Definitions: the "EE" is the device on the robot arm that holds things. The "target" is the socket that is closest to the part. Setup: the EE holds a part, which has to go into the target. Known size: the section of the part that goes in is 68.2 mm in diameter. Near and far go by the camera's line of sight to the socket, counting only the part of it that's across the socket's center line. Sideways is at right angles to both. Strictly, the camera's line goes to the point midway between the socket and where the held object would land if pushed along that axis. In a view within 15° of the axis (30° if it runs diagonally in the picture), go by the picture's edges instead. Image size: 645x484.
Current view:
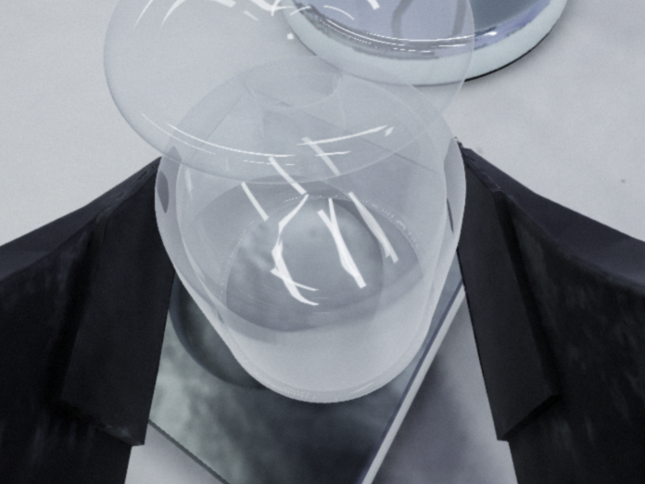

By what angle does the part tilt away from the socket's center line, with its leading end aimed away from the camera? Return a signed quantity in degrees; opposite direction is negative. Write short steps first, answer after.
Leading end at [324, 285]
50 mm back along its center line: [314, 210]
If it were straight, that would be at [298, 220]
The difference has a component of 1.9 px away from the camera
At about 3.73 px/mm, that's 1.9 / 3.73 = 0.5 mm
Its top leans asin(0.5 / 50) = 1° that way, so its leading end points toward the camera
Answer: -1

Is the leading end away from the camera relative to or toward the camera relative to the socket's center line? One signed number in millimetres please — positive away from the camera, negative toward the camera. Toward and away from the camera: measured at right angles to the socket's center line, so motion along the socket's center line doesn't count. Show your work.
Leading end at [324, 285], socket at [273, 271]
Gap along the axis ≈ 4.4 mm
Pushed straight in, it lands at [326, 290]
Its miss has a component of 42.2 px toward the camera
Scale that way ≈ 2.92 px/mm
Offset = 42.2 / 2.92 = 14.5 mm
Answer: -14.5

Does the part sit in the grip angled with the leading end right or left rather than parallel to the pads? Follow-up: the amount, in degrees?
0 deg

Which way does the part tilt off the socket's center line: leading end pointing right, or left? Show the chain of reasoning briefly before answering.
Leading end at [324, 285]
50 mm back along its center line: [314, 210]
If it were straight, that would be at [298, 220]
The difference has a component of 18.6 px right
At about 4.13 px/mm, that's 18.6 / 4.13 = 4.5 mm
Its top leans asin(4.5 / 50) = 5° that way, so its leading end points left
Answer: Left
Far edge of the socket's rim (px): [233, 187]
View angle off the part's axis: 21 deg
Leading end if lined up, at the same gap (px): [270, 266]
